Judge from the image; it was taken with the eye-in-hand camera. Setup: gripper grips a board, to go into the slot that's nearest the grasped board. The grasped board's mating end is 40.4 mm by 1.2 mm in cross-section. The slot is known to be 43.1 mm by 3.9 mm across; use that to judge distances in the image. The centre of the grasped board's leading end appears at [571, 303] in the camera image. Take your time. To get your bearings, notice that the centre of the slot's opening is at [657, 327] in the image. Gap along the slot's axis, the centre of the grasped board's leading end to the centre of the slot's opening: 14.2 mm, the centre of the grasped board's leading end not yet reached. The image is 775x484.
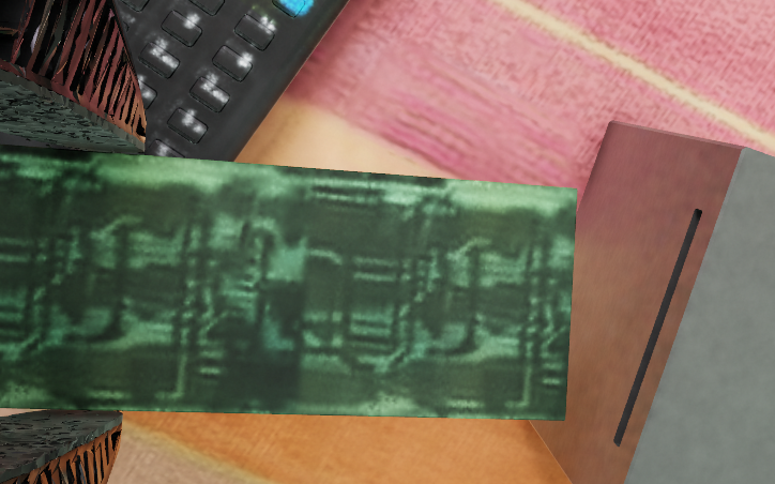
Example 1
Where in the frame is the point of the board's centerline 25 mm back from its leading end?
[430, 296]

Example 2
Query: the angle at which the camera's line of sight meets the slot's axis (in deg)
70°

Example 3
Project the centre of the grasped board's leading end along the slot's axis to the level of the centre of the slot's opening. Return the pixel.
[644, 327]

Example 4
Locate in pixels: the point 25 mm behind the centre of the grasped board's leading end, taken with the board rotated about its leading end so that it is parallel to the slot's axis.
[436, 260]

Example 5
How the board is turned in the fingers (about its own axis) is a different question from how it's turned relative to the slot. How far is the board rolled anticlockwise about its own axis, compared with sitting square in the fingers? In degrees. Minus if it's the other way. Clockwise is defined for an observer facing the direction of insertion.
0

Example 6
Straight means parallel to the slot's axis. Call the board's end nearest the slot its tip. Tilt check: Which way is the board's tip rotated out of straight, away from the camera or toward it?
The tip is rotated 2° away from the camera.

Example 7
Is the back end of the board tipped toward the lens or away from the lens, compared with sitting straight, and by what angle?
Toward the lens, 2°

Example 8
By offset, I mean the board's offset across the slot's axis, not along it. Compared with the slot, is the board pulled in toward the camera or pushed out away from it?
Pushed out

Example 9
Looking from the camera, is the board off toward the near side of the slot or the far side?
Far side

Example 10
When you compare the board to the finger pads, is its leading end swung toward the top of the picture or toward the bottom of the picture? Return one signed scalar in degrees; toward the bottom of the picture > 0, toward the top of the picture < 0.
0

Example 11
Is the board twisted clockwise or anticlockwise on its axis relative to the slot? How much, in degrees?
Anticlockwise, 10°

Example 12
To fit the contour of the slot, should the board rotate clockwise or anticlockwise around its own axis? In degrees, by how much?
Clockwise, 10°

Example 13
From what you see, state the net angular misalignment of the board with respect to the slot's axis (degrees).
14°
